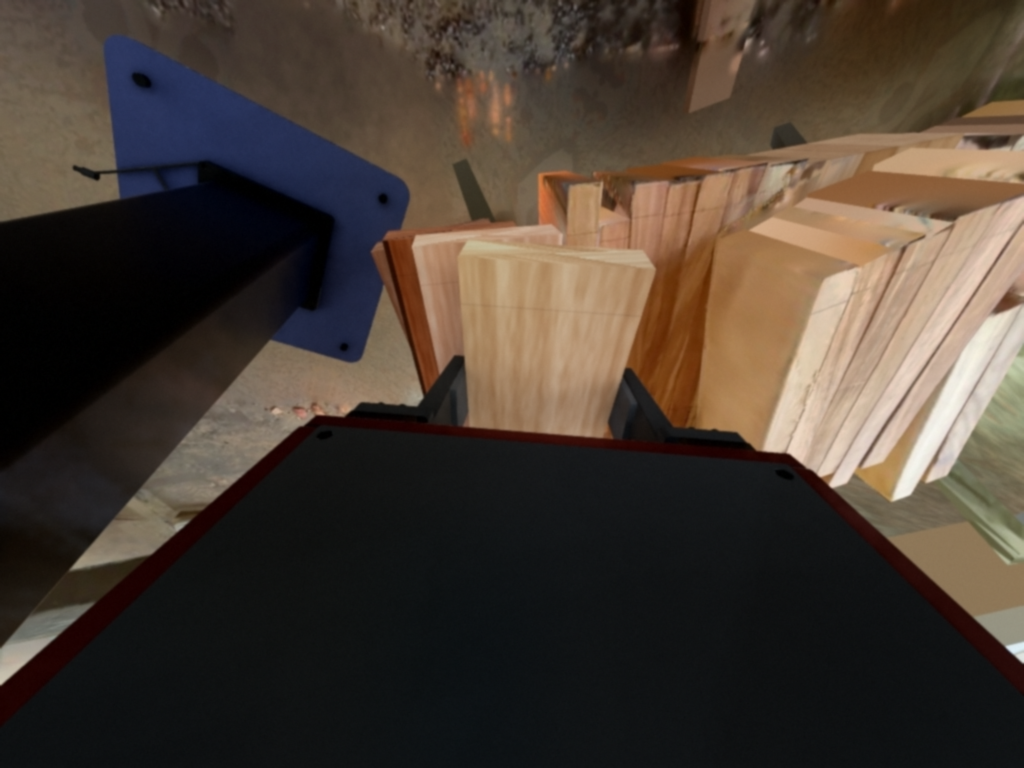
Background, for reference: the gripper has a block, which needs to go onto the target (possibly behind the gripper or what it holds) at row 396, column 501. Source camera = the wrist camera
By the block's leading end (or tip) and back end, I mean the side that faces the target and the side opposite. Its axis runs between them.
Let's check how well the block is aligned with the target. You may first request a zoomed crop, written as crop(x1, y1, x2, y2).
crop(150, 150, 700, 700)
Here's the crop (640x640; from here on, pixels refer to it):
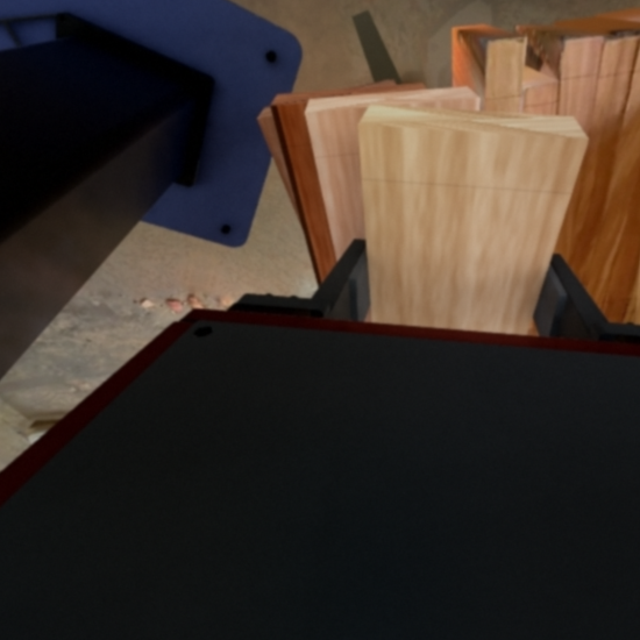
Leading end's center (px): (449, 303)
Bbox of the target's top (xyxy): [303, 97, 481, 399]
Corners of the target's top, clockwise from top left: (303, 111), (481, 97), (467, 384), (366, 399)
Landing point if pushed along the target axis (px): (441, 278)

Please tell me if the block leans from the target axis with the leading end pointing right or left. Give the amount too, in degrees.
Right, 14 degrees

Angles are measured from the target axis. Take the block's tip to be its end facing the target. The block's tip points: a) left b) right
b

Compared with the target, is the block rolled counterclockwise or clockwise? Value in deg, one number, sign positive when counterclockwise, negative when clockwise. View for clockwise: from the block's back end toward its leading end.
-4

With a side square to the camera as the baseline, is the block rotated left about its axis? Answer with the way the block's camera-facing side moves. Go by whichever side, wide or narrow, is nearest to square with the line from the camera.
No
